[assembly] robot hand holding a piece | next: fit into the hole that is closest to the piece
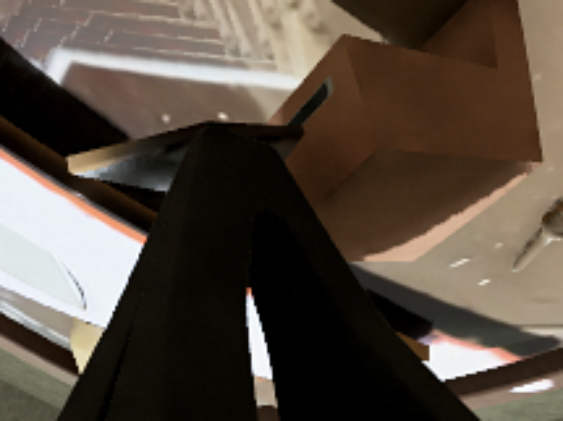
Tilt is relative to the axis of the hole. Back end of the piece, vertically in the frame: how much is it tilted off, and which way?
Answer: 10°, down
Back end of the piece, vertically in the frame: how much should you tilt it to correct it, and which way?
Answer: 10°, up
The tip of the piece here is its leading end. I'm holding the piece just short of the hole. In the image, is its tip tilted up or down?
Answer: Up
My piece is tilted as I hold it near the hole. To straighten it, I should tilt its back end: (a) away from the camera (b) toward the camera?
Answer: a
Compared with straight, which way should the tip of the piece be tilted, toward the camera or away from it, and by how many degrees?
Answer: Toward the camera, 5°
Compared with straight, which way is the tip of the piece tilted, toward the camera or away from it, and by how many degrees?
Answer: Away from the camera, 5°
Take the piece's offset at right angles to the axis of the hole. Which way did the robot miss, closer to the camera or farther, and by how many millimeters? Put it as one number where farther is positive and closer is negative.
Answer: -4.1 mm
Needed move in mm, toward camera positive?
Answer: -4.1 mm
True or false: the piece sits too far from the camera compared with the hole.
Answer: False
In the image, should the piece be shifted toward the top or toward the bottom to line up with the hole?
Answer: Toward the top
